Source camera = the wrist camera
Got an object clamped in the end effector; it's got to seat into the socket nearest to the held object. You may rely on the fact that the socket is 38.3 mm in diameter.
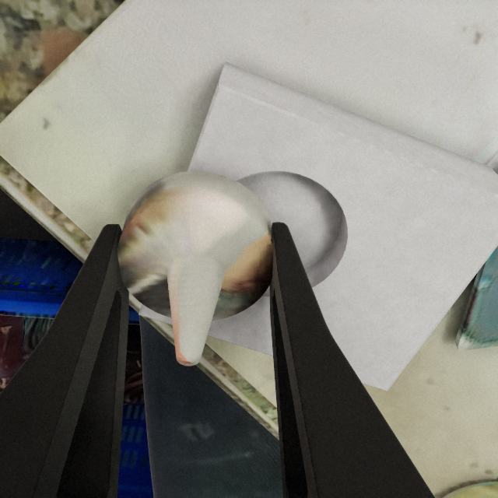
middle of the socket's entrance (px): (274, 238)
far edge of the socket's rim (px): (266, 296)
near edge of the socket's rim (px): (283, 171)
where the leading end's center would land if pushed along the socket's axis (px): (200, 226)
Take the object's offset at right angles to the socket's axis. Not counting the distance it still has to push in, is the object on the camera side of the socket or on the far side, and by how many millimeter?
On the camera side, 1.5 mm.
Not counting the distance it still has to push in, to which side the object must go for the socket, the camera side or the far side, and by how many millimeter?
To the far side, 1.5 mm.
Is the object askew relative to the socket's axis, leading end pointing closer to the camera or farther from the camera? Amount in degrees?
closer, 5°
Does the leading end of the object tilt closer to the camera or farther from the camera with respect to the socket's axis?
closer
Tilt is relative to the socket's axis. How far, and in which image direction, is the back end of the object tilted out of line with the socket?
4° to the right
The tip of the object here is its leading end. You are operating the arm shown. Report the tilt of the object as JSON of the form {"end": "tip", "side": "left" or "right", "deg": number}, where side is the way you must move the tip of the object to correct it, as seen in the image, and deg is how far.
{"end": "tip", "side": "right", "deg": 4}
